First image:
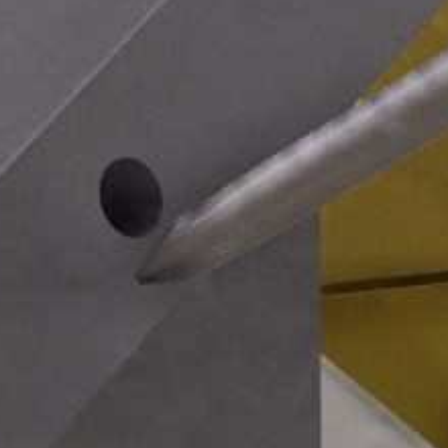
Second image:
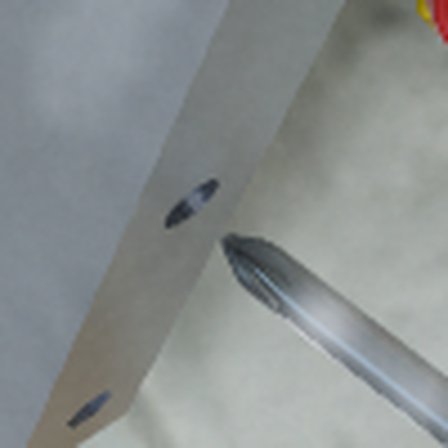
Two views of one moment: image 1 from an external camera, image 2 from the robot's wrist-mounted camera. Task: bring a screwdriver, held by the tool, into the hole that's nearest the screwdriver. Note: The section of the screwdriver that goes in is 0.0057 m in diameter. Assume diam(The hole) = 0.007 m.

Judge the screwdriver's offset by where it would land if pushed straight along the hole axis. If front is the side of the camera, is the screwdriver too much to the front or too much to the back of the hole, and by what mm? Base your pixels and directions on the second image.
Too much to the back, 7.8 mm.
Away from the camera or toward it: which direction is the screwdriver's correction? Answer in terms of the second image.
Toward the camera.
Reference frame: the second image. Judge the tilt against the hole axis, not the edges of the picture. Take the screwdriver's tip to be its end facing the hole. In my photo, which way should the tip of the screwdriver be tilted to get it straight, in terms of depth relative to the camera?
Toward the camera
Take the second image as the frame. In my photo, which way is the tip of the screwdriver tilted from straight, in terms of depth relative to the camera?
Away from the camera
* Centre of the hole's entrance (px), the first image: (130, 197)
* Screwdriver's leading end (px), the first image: (138, 278)
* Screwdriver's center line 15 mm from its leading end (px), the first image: (271, 197)
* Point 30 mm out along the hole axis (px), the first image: (363, 136)
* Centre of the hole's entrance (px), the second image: (191, 203)
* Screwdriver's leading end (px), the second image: (223, 238)
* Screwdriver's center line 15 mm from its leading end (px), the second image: (321, 315)
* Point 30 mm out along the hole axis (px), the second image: (394, 427)
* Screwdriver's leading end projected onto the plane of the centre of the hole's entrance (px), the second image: (206, 218)
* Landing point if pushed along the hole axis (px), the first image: (118, 283)
